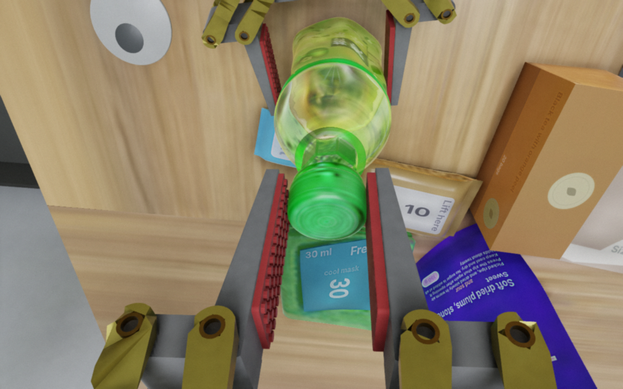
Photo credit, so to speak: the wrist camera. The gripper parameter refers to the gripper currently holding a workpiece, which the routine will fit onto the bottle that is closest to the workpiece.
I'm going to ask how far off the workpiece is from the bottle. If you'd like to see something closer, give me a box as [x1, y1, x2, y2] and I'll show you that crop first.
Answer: [240, 110, 390, 260]
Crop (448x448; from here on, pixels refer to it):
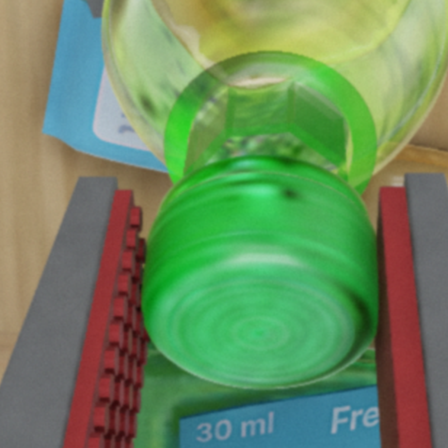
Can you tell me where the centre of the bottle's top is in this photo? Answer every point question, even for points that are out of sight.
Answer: [267, 197]
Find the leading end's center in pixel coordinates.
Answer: [262, 227]
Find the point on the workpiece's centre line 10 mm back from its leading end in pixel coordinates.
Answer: [261, 287]
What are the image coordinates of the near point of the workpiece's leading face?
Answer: [267, 152]
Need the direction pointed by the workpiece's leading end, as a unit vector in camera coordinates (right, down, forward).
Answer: [0.05, -0.77, 0.63]
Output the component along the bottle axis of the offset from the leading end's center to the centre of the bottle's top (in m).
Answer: 0.0114
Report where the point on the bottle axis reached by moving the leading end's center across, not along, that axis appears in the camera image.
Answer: [265, 241]
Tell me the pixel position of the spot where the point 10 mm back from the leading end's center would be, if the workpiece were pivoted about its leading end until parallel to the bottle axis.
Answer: [260, 270]
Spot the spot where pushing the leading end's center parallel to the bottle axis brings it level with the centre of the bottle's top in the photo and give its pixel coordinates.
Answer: [265, 183]
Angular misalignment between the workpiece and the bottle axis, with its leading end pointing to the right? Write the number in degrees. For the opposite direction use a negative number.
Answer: -1
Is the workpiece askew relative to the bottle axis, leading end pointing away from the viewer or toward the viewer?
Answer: Toward
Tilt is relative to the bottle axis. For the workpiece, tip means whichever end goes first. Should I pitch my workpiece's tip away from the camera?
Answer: Yes.
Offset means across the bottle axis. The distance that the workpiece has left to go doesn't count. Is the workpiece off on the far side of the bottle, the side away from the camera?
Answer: No
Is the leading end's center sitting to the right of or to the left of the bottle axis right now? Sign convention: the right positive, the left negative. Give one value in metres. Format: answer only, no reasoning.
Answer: -0.0004
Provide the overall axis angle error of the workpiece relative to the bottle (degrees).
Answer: 17
